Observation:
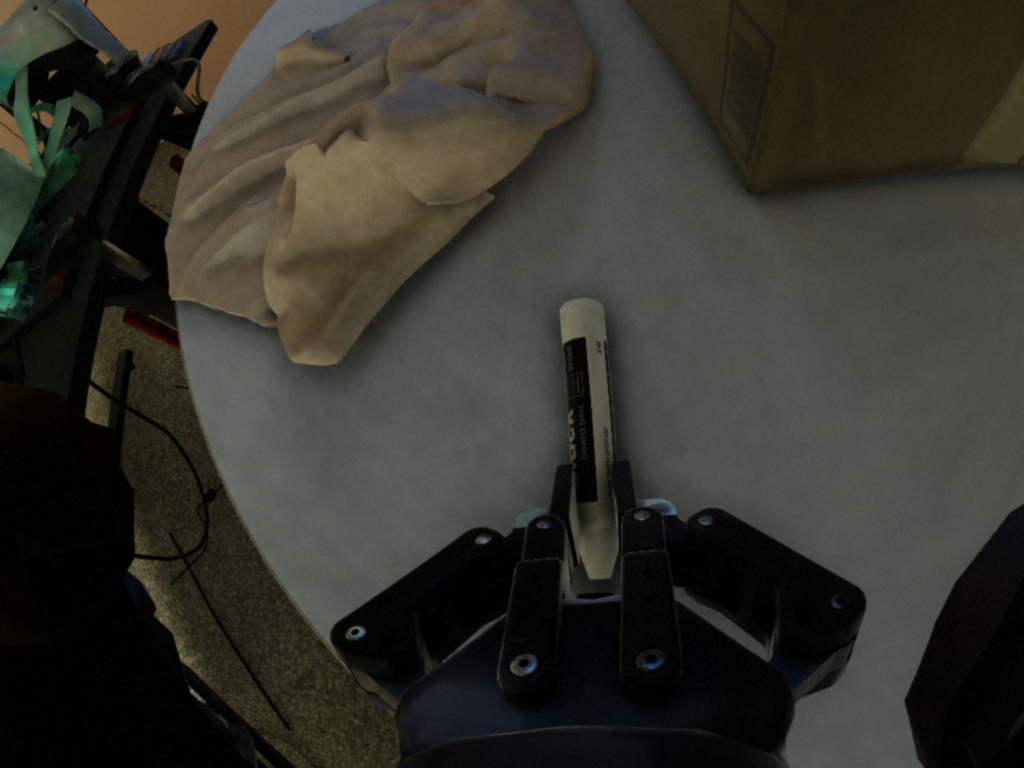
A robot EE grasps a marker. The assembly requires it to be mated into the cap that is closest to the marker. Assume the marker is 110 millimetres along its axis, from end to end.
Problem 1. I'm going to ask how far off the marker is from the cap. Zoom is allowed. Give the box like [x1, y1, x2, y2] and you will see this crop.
[480, 420, 670, 610]
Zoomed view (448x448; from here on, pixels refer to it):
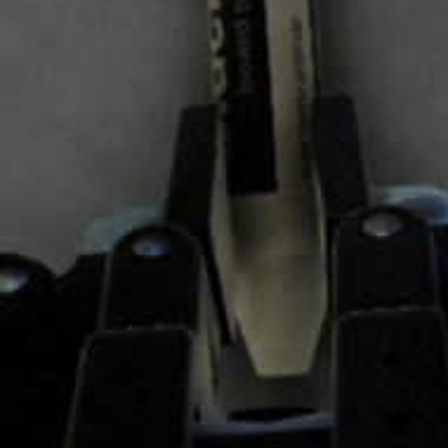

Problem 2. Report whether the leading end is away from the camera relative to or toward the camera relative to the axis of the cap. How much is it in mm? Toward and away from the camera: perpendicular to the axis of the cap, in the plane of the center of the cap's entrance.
Can't tell exactly from this view: probably between 10.0 mm toward and 3.0 mm away. A closer look or another angle would help.

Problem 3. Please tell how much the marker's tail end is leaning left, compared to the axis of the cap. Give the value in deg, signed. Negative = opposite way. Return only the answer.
0
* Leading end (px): [283, 373]
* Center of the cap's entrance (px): [272, 414]
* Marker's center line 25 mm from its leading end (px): [275, 218]
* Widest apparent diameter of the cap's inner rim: 90 px
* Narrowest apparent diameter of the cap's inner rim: 11 px
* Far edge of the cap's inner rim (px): [272, 409]
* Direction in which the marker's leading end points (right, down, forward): [0.03, 0.95, -0.32]
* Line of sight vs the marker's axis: 85°
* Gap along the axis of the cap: 6.8 mm
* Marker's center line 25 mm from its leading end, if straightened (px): [276, 218]
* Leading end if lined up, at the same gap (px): [271, 372]
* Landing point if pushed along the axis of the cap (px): [284, 415]
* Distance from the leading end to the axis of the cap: 2.8 mm
